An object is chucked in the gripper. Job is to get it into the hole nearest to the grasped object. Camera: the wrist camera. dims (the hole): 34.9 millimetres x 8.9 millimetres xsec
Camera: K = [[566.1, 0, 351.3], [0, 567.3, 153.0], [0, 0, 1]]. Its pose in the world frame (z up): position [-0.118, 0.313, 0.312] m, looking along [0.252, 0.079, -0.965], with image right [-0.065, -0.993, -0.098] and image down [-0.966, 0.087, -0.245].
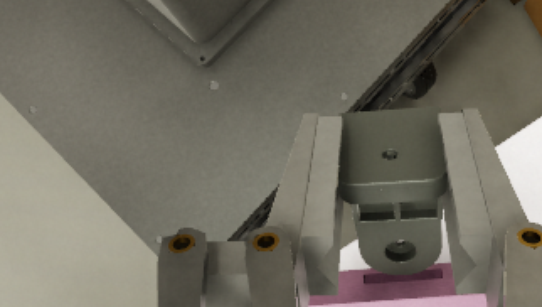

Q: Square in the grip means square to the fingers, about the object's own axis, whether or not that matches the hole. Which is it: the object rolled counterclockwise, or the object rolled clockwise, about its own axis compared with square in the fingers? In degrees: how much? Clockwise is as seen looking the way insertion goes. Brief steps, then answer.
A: Across its leading end, its midline runs from (386, 270) to (418, 268)
Square in the fingers, that would run from (386, 270) to (418, 268)
So it's rolled about 0°
Answer: 0°
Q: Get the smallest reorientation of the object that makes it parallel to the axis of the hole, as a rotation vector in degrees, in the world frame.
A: [0, 23, 0]
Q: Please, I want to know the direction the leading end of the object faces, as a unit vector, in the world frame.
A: [-0.59, 0.01, -0.81]
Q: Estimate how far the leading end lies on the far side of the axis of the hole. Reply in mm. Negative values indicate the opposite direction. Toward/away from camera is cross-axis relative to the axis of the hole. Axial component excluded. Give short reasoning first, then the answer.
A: Leading end at (402, 269), hole at (402, 276)
Gap along the axis ≈ 3.5 mm
Pushed straight in, it lands at (403, 276)
Its miss has a component of 0.3 px towards the camera
Scale that way ≈ 1.12 px/mm
Offset = 0.3 / 1.12 = 0.3 mm
Answer: -0.3
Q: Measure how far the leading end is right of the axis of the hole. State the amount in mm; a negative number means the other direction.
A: +0.2
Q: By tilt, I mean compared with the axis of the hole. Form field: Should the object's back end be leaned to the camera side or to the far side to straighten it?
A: The back end should be leaned 23° to the far side.
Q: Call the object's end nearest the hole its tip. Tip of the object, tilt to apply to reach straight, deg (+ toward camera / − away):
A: 23°
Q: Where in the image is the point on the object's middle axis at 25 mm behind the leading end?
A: (399, 230)
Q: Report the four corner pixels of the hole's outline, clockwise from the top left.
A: (363, 274), (441, 268), (443, 278), (362, 284)
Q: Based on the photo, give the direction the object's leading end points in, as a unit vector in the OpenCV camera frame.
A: [0.11, 0.77, 0.63]
